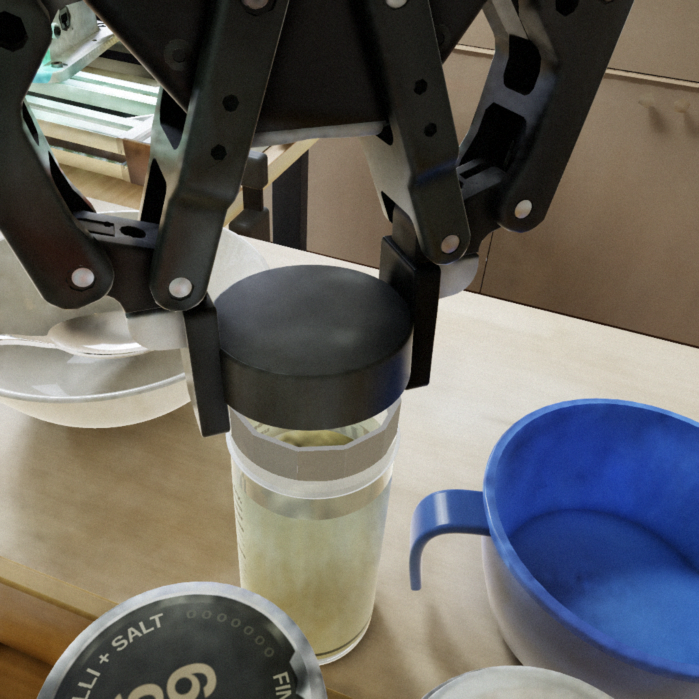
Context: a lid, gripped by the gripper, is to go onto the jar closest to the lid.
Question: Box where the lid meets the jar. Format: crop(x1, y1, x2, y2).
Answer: crop(200, 210, 530, 540)
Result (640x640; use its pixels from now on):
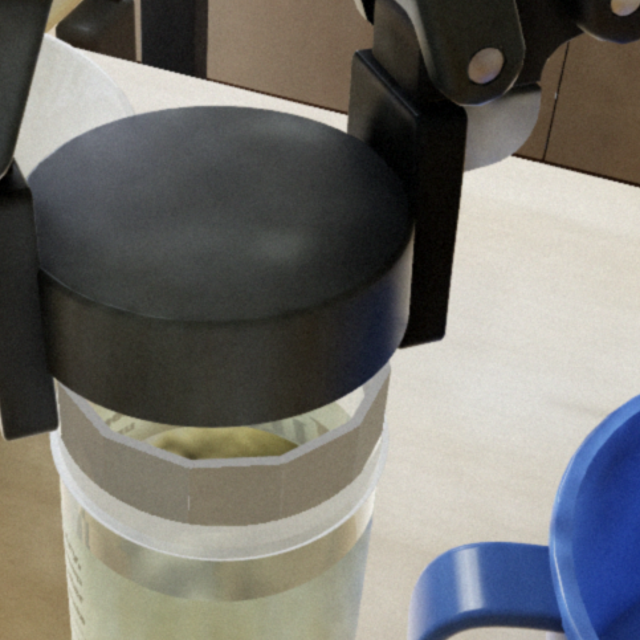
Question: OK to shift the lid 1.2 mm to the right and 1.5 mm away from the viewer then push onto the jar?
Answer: Not yet. That move goes the wrong way. Swing the lid's back end 2° to the right and 4° toward the viewer, pivoting on its lower end. Move the lid 1.2 mm to the right and 1.5 mm toward the viewer. Then push it straight on.
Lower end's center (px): (216, 298)
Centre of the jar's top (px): (223, 344)
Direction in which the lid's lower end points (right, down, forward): [-0.02, 0.82, 0.58]
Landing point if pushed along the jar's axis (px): (215, 337)
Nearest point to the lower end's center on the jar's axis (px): (224, 305)
